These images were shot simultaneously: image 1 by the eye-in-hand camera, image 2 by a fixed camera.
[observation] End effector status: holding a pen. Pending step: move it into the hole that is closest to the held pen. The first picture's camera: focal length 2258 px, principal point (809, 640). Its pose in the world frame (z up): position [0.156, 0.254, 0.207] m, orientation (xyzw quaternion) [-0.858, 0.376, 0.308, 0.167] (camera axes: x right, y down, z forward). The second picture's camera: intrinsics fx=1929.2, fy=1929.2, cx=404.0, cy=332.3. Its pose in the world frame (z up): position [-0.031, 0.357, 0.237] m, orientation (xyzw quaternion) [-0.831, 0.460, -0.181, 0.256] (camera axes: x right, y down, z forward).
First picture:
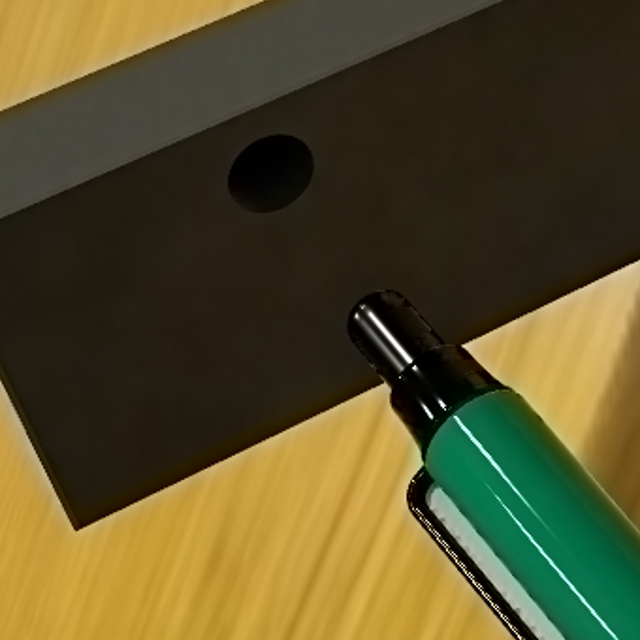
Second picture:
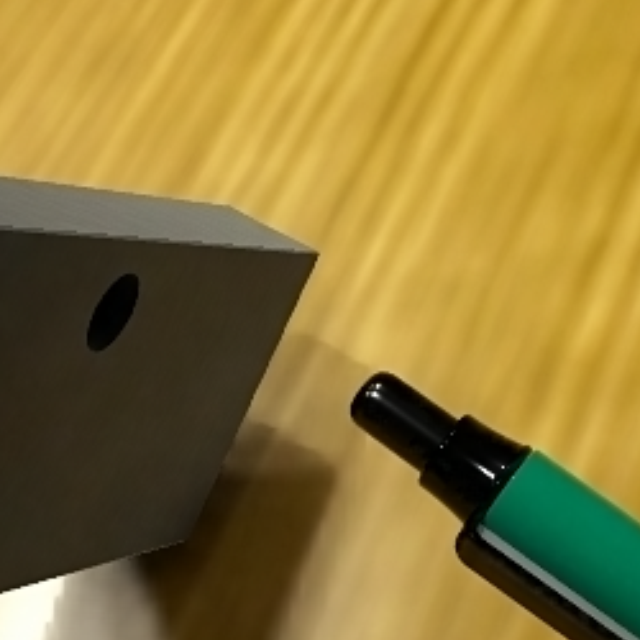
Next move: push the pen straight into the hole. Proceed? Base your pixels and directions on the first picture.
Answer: No. Tilt the pen's back end 3 degrees left and 10 degrees closer to the camera, pivoting on its leading end. Move the pen 6.1 mm farther from the camera. Then guide it straight in.
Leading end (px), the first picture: (369, 308)
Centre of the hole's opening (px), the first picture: (271, 174)
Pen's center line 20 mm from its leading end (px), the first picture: (485, 446)
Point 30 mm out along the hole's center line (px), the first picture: (399, 342)
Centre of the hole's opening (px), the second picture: (113, 312)
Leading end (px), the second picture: (361, 390)
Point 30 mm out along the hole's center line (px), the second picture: (345, 438)
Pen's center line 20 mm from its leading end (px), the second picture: (517, 502)
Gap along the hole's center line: 29.8 mm
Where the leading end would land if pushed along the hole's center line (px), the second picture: (127, 265)
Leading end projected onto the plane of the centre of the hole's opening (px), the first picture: (241, 139)
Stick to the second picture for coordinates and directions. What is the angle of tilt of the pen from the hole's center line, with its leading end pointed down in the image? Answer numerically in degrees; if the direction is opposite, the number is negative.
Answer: -8
